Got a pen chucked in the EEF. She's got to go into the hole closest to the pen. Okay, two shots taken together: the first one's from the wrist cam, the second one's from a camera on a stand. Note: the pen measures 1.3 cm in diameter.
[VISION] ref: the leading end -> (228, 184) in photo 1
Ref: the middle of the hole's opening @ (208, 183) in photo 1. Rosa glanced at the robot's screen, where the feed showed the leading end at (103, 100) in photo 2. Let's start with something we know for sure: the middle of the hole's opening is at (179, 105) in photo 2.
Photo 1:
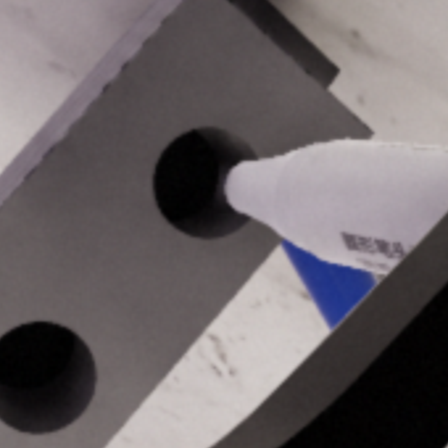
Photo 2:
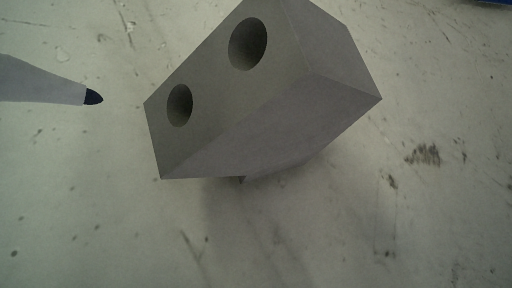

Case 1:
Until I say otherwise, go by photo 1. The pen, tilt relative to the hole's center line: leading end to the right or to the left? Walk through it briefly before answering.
Leading end at (228, 184)
30 mm back along its center line: (357, 203)
If it were straight, that would be at (282, 198)
The difference has a component of 78.2 px to the right
At about 9.51 px/mm, that's 78.2 / 9.51 = 8.2 mm
Its back end leans asin(8.2 / 30) = 16° that way, so its leading end points to the left
Answer: left
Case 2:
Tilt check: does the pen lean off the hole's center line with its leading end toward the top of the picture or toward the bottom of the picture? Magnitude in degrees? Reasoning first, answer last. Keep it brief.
Leading end at (228, 184)
30 mm back along its center line: (357, 203)
If it were straight, that would be at (282, 198)
The difference has a component of 7.0 px toward the bottom of the picture
At about 9.77 px/mm, that's 7.0 / 9.77 = 0.7 mm
Its back end leans asin(0.7 / 30) = 1° that way, so its leading end points toward the top of the picture
Answer: 1° up
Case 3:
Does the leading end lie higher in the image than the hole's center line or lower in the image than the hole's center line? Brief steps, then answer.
Leading end at (228, 184), hole at (208, 183)
Gap along the axis ≈ 26.7 mm
Pushed straight in, it lands at (192, 174)
Its miss has a component of 8.5 px toward the top of the picture
Scale that way ≈ 7.29 px/mm
Offset = 8.5 / 7.29 = 1.2 mm
Answer: higher
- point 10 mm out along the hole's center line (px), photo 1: (221, 186)
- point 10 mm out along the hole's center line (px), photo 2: (153, 101)
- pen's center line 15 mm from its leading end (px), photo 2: (41, 86)
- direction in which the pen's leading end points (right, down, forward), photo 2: [0.81, 0.16, 0.56]
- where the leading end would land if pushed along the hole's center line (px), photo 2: (181, 111)
